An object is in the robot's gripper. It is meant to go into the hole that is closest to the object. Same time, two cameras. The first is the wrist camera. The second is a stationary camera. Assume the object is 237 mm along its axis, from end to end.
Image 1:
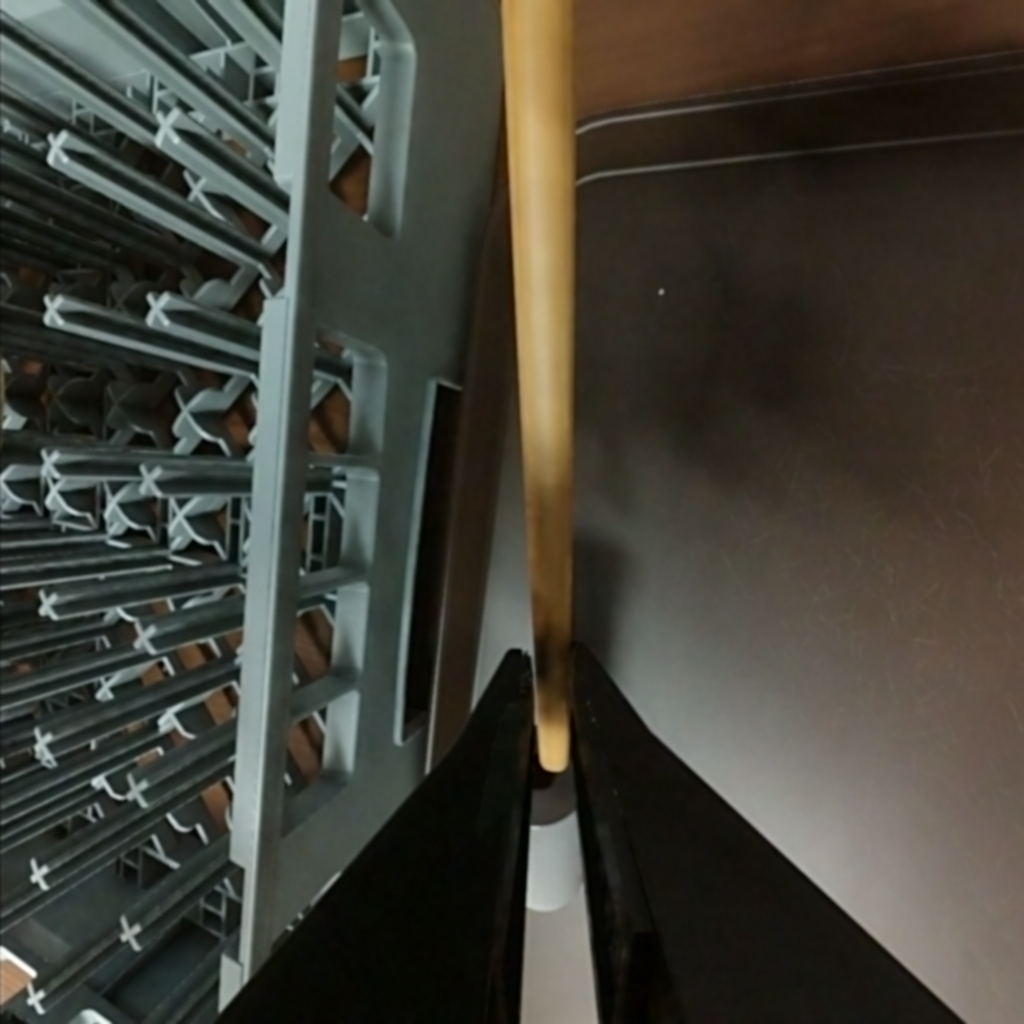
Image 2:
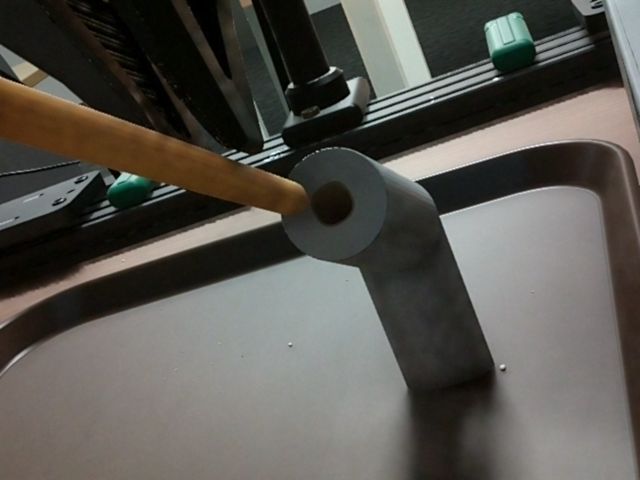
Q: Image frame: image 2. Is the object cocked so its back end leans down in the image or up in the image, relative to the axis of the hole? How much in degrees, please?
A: 0 degrees
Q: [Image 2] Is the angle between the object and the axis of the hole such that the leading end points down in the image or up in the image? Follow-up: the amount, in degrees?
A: 0 degrees
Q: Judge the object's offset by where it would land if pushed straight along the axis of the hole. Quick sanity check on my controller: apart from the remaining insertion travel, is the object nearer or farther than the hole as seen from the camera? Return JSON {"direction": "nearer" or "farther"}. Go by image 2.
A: {"direction": "farther"}
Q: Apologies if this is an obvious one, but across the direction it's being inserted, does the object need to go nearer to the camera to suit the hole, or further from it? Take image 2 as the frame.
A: nearer
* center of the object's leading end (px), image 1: (554, 759)
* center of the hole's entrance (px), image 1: (537, 771)
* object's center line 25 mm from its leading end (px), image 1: (553, 695)
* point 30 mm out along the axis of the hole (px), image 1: (532, 700)
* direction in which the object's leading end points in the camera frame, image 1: [0.06, 0.84, 0.54]
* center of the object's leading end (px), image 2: (295, 200)
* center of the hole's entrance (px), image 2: (332, 204)
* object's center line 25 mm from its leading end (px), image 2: (251, 186)
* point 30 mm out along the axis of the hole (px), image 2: (286, 187)
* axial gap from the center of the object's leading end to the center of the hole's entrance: 11 mm
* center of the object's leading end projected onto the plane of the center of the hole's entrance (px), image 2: (311, 205)
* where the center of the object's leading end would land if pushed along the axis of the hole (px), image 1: (555, 781)
